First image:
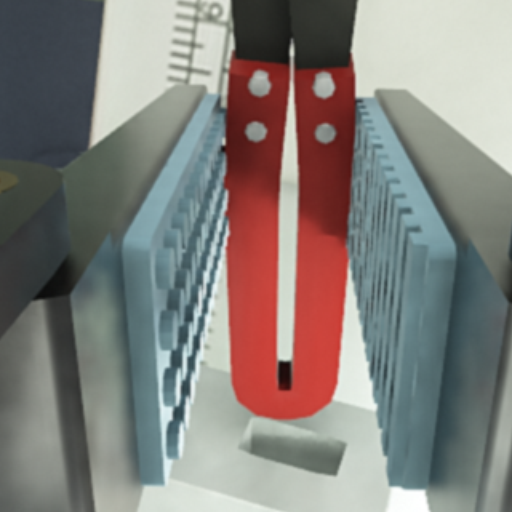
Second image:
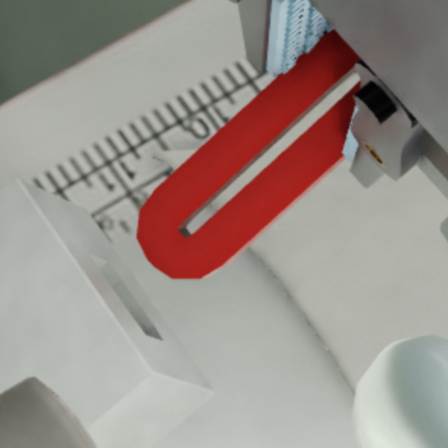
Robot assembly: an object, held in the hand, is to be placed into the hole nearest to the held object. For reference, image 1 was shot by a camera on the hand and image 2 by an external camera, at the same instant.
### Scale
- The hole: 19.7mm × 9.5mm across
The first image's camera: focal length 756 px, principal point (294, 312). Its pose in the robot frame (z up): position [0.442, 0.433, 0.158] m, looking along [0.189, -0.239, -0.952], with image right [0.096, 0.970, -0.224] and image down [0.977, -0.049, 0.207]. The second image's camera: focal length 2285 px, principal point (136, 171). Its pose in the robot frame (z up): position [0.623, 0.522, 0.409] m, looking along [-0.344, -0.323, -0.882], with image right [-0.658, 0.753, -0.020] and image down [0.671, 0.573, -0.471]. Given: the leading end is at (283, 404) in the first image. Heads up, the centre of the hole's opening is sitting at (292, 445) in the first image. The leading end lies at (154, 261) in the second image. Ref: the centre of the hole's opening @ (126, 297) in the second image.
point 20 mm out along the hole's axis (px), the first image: (299, 373)
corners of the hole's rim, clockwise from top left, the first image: (252, 415), (347, 441), (335, 478), (236, 450)
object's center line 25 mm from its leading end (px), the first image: (286, 304)
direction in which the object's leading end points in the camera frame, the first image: [-0.03, 0.76, 0.65]
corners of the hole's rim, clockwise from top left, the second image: (88, 253), (109, 262), (165, 341), (144, 334)
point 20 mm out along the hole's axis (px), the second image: (207, 229)
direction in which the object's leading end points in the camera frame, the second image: [-0.72, 0.67, 0.18]
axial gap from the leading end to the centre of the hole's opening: 8 mm
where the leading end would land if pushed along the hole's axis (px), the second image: (124, 287)
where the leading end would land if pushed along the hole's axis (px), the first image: (281, 430)
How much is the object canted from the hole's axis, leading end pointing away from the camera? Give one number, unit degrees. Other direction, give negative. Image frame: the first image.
0
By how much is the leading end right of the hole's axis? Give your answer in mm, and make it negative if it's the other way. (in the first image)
-2
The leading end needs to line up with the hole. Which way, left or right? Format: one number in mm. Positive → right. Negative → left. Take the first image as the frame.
2
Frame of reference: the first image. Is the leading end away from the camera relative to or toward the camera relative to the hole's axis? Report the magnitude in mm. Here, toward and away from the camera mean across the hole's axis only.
away, 3 mm
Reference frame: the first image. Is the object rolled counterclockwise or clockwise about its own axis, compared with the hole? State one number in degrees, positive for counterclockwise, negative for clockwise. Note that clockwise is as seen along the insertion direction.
17
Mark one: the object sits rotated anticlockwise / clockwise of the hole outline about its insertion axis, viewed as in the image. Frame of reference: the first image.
anticlockwise
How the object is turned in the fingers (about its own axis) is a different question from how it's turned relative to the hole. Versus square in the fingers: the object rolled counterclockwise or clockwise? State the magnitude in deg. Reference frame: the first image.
0 degrees
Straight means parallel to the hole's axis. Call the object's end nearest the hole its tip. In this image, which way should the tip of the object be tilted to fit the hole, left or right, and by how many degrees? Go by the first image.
Left, 2 degrees
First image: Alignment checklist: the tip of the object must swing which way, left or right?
left
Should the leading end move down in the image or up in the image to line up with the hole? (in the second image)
down
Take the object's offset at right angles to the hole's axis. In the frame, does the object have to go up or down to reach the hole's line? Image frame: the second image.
It has to go down in the frame.
